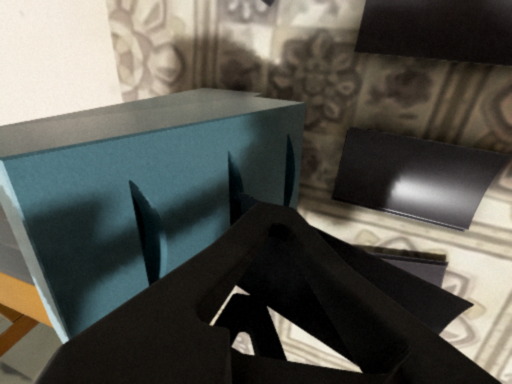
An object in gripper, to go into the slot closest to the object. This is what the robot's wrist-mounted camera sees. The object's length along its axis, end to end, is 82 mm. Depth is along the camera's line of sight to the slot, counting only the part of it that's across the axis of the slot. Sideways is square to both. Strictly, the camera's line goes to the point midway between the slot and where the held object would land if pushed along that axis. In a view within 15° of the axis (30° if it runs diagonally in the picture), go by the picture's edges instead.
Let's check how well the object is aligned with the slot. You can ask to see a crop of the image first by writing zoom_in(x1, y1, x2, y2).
zoom_in(130, 150, 350, 370)
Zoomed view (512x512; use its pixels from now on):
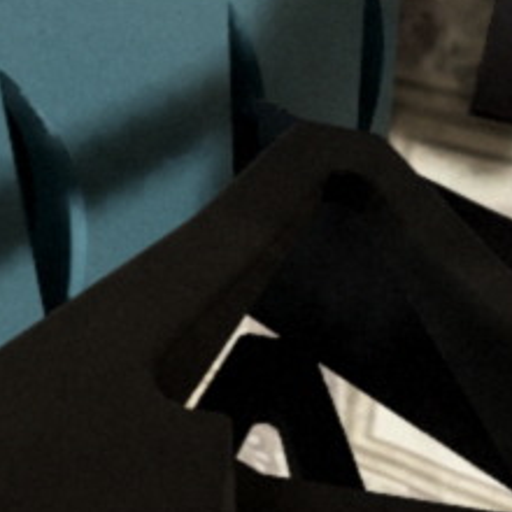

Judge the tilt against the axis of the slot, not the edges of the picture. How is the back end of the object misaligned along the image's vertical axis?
Tilted down

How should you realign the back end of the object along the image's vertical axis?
Tilt it up

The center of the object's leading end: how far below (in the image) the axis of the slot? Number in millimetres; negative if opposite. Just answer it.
+12.9

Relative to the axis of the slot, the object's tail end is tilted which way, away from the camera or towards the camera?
away

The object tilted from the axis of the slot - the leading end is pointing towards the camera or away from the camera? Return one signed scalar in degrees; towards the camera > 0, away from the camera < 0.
+12

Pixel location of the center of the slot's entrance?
[249, 127]

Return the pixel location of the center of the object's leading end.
[248, 199]

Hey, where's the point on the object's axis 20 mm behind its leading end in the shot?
[335, 249]

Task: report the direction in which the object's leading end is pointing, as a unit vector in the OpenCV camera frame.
[-0.82, -0.39, 0.42]

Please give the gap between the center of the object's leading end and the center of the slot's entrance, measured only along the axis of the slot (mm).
5.6

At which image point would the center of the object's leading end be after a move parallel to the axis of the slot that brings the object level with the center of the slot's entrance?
[227, 189]
